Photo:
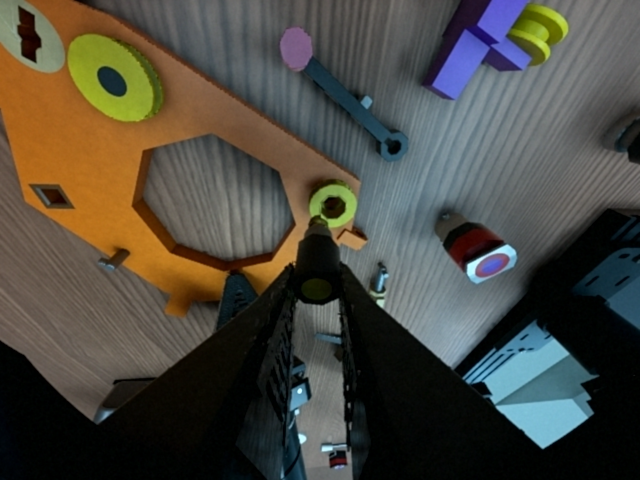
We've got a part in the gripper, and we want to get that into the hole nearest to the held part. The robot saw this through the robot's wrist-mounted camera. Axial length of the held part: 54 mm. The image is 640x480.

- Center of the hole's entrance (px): (333, 207)
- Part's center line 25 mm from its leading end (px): (317, 247)
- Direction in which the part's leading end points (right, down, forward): [0.01, -0.58, 0.81]
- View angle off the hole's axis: 29°
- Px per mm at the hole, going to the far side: 1.2
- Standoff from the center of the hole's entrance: 23.8 mm
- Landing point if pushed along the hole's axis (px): (315, 204)
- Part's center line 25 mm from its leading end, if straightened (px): (322, 247)
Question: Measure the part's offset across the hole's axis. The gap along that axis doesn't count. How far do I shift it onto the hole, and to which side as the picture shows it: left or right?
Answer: 11.5 mm to the right
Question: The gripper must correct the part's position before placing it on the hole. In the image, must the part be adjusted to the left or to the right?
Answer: To the right
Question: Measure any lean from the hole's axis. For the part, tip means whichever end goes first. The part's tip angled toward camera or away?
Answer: away
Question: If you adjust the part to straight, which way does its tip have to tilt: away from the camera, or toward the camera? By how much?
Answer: Toward the camera, 2 degrees
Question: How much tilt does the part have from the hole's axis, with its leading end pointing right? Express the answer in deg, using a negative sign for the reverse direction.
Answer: +6
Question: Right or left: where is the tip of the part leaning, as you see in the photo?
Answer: right
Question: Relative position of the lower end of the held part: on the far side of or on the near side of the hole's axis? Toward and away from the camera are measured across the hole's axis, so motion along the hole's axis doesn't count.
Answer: Near side
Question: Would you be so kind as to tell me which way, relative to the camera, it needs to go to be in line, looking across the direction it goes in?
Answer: Away from the camera
